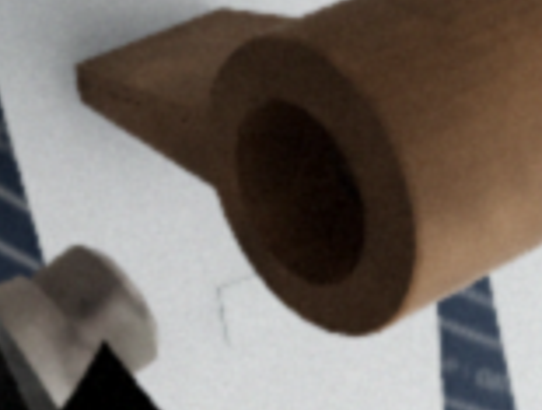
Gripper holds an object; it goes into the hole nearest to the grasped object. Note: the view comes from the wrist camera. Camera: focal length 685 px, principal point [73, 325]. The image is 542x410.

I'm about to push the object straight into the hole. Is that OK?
Not yet. Swing the object's rear end 10° toward the top of the picture, pivoting on its leading end. Move the object 3 mm toward the top of the picture and 18 mm nearer to the camera. Then push it straight in.
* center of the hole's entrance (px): [293, 196]
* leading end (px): [122, 297]
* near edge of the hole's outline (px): [351, 167]
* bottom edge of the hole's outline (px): [334, 285]
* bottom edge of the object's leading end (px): [159, 352]
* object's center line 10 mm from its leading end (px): [72, 332]
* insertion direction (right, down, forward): [0.89, -0.42, 0.20]
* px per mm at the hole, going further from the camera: 4.0
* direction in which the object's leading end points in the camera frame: [0.80, -0.57, 0.22]
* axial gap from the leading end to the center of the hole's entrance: 24 mm
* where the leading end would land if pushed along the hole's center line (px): [247, 238]
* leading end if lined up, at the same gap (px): [147, 264]
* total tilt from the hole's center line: 10°
